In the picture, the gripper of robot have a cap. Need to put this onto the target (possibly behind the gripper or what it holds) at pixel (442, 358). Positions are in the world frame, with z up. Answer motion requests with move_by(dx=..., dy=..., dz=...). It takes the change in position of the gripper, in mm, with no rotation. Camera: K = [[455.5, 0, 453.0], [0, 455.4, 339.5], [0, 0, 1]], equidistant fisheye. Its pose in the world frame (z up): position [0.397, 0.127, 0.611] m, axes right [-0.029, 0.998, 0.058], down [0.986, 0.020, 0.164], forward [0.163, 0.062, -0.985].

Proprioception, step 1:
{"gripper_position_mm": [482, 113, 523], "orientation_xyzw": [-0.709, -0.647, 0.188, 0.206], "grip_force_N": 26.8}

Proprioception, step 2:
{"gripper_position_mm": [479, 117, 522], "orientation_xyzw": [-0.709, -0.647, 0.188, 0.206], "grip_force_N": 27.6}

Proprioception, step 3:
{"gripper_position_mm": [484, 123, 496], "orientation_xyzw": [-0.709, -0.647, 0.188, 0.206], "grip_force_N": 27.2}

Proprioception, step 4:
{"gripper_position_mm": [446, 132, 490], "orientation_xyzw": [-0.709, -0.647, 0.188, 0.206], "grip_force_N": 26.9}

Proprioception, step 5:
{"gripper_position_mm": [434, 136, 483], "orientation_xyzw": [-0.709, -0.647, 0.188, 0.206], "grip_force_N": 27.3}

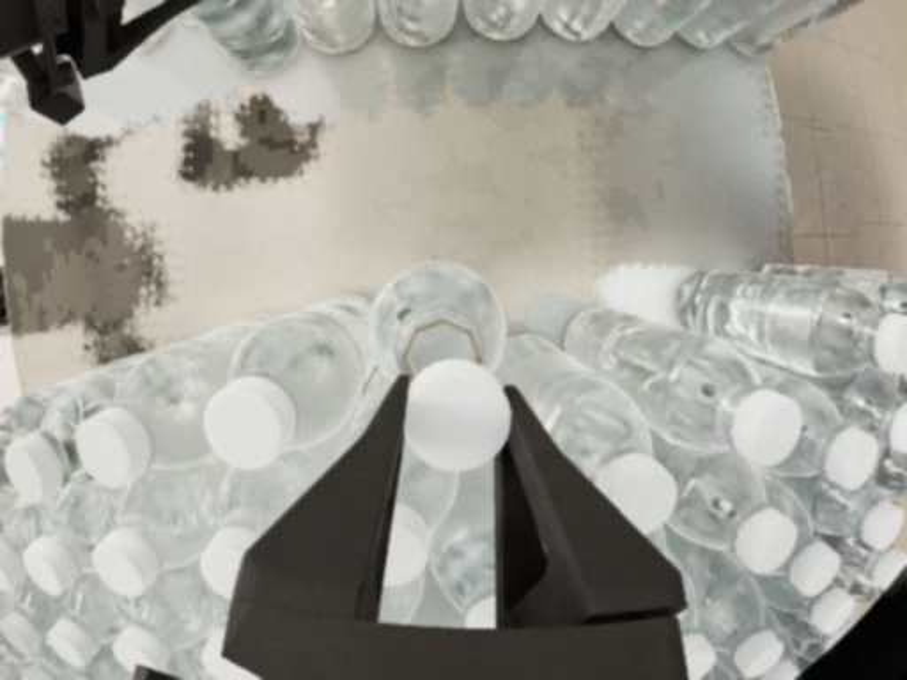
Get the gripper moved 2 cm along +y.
move_by(dx=0, dy=20, dz=0)
